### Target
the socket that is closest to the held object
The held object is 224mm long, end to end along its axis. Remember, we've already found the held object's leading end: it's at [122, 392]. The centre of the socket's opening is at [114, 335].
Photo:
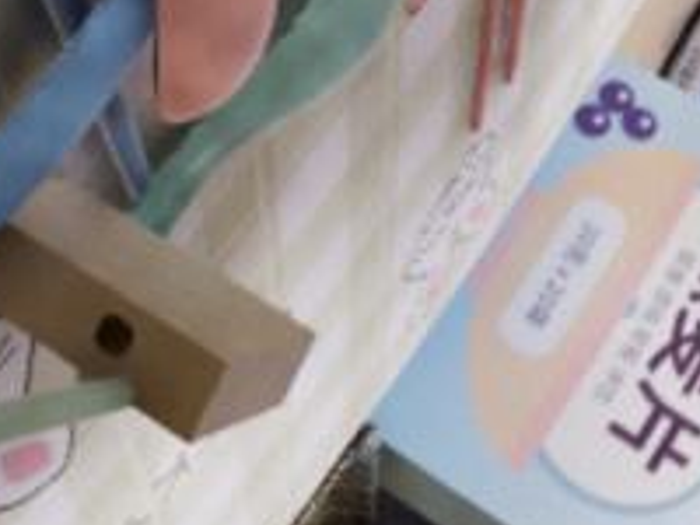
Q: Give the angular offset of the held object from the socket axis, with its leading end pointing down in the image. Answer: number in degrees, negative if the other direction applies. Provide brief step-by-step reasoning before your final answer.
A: Leading end at [122, 392]
20 mm back along its center line: [49, 410]
If it were straight, that would be at [57, 413]
The difference has a component of 4.7 px up in the image
At about 6.79 px/mm, that's 4.7 / 6.79 = 0.7 mm
Its back end leans asin(0.7 / 20) = 2° that way, so its leading end points down in the image
Answer: 2

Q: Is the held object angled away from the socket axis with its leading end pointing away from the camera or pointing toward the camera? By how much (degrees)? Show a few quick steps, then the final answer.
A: If it were straight, the held object would be seen about 30° from end-on
It's seen about 34° from end-on
Its back end leans 34 - 30 = 4° away from the camera, so its leading end points toward the camera
Answer: toward, 4 degrees

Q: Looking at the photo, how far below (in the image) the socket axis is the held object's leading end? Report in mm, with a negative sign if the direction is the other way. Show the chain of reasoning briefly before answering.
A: Leading end at [122, 392], socket at [114, 335]
Gap along the axis ≈ 2.3 mm
Pushed straight in, it lands at [129, 390]
Its miss has a component of 56.6 px down in the image
Scale that way ≈ 6.25 px/mm
Offset = 56.6 / 6.25 = 9.1 mm
Answer: 9.1
